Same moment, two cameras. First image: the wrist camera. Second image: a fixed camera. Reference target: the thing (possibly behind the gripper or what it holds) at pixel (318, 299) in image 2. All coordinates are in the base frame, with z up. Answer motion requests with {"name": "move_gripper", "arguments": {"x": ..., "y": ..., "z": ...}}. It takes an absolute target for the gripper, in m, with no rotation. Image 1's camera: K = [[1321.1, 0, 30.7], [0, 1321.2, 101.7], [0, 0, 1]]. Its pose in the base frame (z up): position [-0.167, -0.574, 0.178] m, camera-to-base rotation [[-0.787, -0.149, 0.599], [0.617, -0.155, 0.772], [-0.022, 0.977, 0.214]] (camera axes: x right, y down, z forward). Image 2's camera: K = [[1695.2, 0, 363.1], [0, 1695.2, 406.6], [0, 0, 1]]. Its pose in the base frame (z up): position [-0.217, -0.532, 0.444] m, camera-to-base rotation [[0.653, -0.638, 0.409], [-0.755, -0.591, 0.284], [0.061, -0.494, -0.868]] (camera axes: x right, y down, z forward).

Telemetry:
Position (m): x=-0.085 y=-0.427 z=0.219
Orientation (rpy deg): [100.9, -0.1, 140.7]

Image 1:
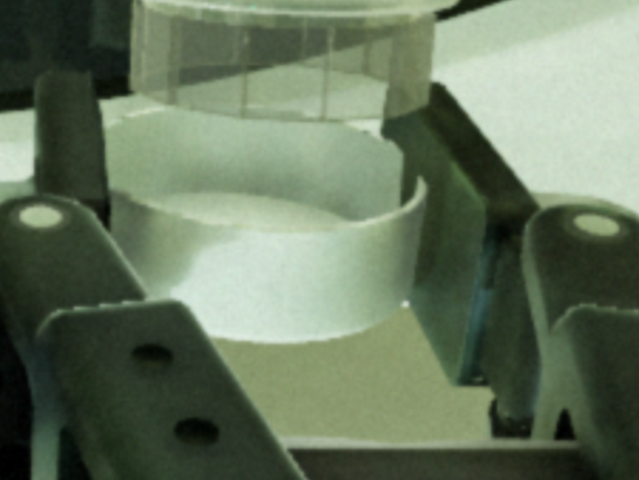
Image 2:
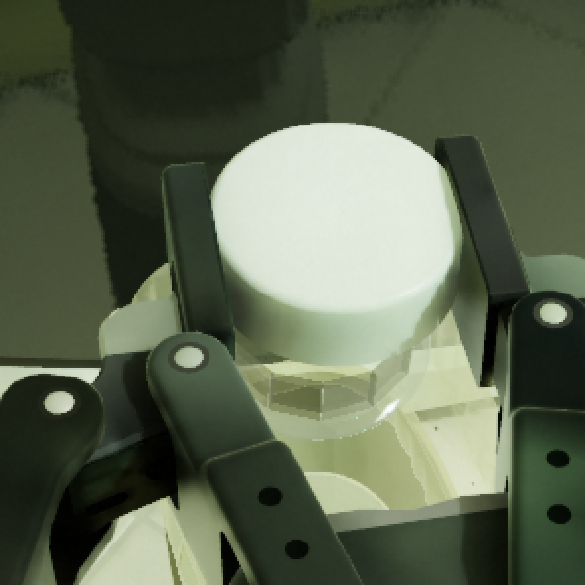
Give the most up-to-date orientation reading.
[100.9, -0.1, 140.7]

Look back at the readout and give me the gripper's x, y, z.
x=-0.085 y=-0.427 z=0.219

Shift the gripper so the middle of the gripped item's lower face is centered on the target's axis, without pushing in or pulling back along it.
{"name": "move_gripper", "arguments": {"x": -0.087, "y": -0.426, "z": 0.219}}

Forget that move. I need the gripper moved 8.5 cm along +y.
{"name": "move_gripper", "arguments": {"x": -0.085, "y": -0.342, "z": 0.219}}
